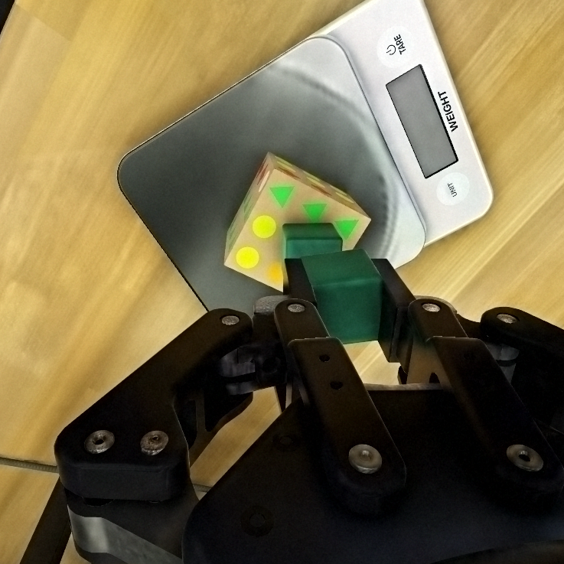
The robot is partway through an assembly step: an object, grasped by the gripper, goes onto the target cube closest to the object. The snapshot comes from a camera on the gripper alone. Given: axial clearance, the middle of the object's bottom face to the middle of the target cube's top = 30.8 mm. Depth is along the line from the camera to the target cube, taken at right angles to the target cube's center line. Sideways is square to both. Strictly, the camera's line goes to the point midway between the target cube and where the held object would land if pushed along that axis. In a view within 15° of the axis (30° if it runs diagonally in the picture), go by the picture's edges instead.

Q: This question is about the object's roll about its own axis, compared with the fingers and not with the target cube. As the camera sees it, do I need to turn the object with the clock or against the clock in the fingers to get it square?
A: with
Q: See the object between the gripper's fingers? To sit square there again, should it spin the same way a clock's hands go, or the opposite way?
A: It should spin the same way as a clock's hands, by 8°.
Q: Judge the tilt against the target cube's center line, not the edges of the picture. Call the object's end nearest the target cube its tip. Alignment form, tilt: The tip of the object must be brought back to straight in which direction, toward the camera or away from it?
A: The tip must be brought back 2° away from the camera.
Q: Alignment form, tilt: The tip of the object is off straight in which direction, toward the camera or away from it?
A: The tip is off straight by 2° toward the camera.
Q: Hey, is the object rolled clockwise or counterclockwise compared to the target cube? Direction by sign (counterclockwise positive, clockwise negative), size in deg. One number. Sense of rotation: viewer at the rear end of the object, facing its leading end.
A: +8
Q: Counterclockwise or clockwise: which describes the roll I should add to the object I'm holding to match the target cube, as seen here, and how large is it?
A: Clockwise, 8°.
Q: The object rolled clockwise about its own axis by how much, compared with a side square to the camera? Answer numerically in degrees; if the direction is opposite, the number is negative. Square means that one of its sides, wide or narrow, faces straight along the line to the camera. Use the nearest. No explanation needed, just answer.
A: +15
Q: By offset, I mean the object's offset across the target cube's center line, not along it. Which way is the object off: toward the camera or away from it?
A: Toward the camera, 4.4 mm.
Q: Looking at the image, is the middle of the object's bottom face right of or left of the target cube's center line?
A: right
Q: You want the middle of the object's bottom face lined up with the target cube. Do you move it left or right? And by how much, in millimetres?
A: 4.8 mm left
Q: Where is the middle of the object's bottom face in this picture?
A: (332, 281)
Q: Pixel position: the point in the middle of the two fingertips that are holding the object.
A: (334, 281)
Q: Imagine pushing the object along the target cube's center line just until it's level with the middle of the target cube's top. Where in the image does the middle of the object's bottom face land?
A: (320, 253)
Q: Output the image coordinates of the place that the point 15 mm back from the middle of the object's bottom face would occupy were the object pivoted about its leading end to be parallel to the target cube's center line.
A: (340, 298)
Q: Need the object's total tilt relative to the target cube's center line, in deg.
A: 2
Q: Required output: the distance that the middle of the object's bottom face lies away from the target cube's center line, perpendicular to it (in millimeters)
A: 6.5
